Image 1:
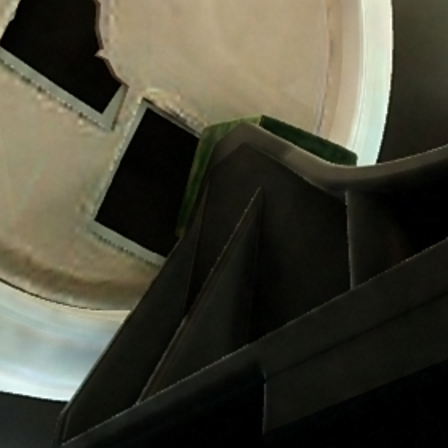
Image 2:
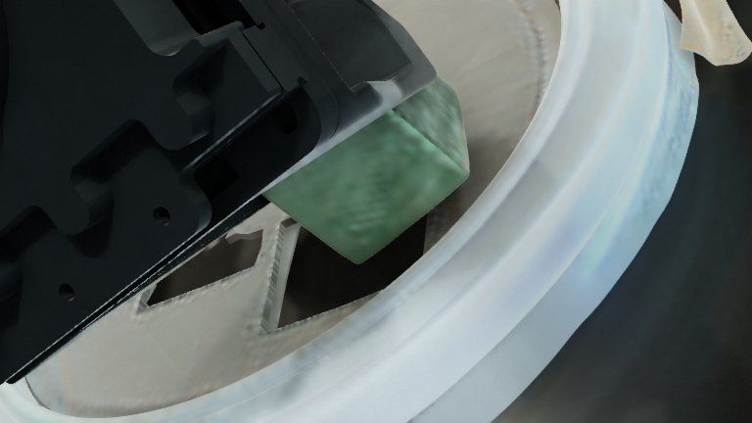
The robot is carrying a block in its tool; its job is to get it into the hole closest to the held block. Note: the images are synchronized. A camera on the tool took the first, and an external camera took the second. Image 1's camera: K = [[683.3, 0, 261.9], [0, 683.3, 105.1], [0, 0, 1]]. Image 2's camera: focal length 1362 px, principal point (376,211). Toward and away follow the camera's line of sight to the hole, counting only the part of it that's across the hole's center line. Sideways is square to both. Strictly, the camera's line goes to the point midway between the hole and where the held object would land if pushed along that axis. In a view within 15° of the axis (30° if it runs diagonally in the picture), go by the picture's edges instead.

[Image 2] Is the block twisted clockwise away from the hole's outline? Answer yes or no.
No
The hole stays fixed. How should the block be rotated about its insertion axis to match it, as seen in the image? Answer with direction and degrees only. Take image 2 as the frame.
clockwise 7 degrees
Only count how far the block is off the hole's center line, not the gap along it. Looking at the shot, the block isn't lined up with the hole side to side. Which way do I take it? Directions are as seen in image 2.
Left
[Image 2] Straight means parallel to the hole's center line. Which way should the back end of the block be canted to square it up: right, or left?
It should be canted right.
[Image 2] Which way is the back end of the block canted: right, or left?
It's canted left.
